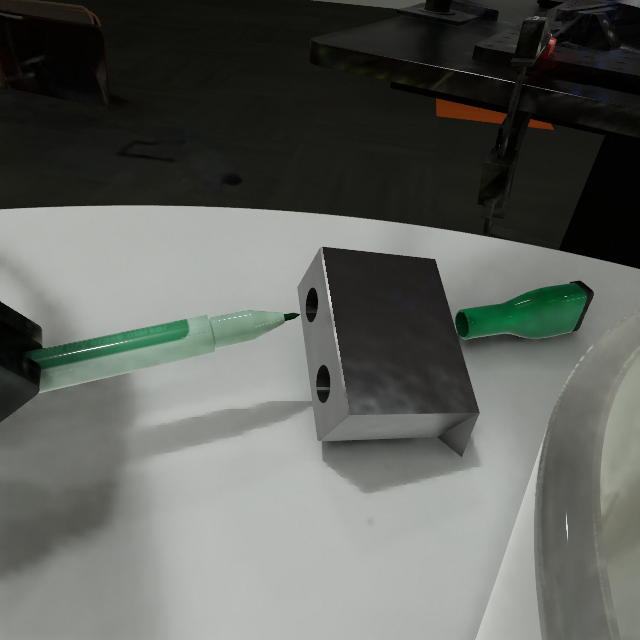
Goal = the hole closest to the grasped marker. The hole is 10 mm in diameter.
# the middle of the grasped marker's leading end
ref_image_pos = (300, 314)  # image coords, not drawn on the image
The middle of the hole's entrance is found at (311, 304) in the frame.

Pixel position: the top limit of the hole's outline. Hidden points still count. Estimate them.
(312, 287)
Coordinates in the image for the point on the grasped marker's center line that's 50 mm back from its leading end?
(109, 355)
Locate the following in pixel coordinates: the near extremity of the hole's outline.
(317, 305)
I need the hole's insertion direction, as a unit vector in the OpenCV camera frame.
[0.93, 0.05, 0.36]
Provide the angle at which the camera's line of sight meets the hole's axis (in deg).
70°
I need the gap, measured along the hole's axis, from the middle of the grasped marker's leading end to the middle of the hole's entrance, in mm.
4.4 mm
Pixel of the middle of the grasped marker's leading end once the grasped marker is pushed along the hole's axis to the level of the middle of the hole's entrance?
(315, 315)
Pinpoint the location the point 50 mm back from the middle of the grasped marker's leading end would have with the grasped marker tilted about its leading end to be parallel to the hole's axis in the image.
(104, 302)
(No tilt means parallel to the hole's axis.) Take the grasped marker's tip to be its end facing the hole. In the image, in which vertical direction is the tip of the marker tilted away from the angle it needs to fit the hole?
Up
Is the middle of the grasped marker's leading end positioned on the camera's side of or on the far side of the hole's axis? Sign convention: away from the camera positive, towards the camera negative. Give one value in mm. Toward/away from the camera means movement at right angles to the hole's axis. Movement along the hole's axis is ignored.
-3.8
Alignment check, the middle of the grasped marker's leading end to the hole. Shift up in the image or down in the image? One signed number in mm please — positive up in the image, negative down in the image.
2.8
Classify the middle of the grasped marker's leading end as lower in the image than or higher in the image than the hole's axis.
Lower
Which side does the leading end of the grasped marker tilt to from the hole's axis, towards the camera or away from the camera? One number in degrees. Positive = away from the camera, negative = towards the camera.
-4
